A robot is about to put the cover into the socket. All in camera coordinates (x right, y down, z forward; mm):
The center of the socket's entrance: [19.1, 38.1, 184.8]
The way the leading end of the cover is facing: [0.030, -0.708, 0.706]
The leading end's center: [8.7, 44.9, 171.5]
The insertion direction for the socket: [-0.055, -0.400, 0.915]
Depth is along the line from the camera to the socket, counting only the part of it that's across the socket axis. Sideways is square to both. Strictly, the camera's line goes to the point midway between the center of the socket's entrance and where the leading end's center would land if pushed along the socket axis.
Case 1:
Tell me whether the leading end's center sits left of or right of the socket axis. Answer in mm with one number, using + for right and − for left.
-11
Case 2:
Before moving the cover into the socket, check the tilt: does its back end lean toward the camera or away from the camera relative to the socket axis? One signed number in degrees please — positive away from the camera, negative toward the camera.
20
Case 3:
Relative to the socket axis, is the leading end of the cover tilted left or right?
right
